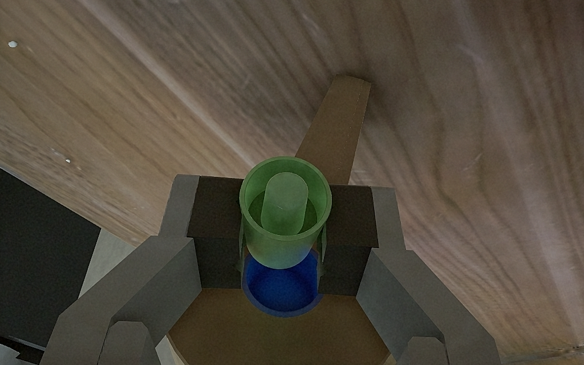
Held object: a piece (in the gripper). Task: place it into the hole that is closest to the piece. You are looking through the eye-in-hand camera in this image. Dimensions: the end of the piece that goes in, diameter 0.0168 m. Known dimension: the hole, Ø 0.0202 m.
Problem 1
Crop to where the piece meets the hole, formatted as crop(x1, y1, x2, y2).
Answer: crop(180, 70, 450, 340)
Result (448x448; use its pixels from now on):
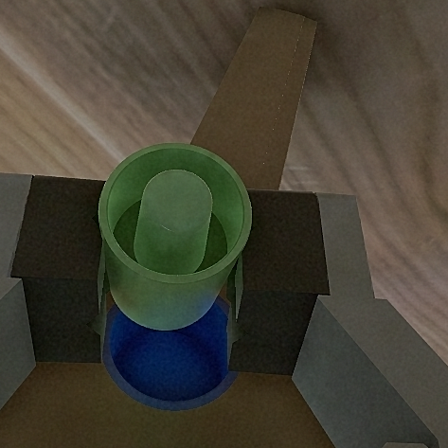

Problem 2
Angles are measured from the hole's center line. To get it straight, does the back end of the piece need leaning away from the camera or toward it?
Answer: Away from the camera

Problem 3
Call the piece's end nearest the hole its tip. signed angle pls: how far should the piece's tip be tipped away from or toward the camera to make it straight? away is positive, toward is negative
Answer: -13°

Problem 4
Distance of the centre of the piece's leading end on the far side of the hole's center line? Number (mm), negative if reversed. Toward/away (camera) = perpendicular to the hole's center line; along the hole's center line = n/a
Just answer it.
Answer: 0

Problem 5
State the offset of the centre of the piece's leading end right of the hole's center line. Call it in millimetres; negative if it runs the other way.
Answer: -3

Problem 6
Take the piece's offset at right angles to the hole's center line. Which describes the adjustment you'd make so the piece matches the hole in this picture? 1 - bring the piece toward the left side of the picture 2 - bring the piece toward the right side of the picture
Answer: 2
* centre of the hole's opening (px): (172,340)
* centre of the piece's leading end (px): (164,275)
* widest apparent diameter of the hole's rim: 126 px
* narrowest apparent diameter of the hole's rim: 114 px
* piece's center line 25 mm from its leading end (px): (176,206)
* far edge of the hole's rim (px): (181,286)
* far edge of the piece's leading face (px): (173,224)
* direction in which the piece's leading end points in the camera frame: [-0.08, 0.42, 0.91]
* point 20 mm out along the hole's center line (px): (184,275)
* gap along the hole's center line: 19 mm
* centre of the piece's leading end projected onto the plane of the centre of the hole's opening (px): (155,337)
